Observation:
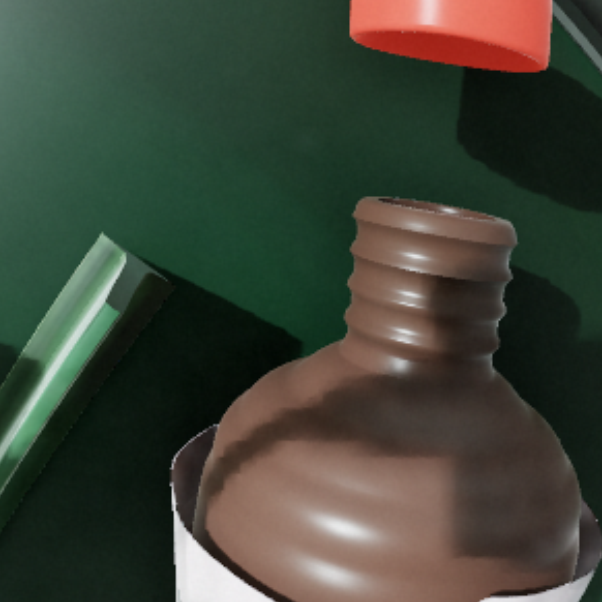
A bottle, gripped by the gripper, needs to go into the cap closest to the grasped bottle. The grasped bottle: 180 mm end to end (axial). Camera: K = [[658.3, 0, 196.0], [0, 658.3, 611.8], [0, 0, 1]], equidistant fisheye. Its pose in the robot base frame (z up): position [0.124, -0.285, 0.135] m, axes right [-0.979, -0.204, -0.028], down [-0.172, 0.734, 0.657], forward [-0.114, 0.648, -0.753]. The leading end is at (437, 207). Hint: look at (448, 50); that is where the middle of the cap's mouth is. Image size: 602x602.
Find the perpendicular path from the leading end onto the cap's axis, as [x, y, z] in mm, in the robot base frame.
[0.4, 0.1, -0.2]
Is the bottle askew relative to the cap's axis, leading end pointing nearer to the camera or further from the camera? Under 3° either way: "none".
none
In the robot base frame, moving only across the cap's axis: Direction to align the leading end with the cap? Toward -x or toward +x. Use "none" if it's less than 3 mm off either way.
none
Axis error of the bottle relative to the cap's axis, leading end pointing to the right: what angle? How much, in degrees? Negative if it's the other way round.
0
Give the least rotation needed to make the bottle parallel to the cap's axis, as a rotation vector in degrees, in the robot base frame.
[0, 0, 0]
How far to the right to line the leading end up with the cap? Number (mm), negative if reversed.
-0.4
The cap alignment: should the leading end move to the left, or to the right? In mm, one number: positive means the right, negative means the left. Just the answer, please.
-0.4
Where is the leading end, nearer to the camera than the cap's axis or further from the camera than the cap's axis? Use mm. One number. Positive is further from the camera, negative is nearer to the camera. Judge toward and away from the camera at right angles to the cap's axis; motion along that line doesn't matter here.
-0.1
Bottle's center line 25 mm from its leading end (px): (416, 363)
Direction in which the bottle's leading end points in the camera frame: [0.00, -0.76, -0.65]
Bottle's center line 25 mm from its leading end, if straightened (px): (415, 363)
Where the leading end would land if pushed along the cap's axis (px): (451, 51)
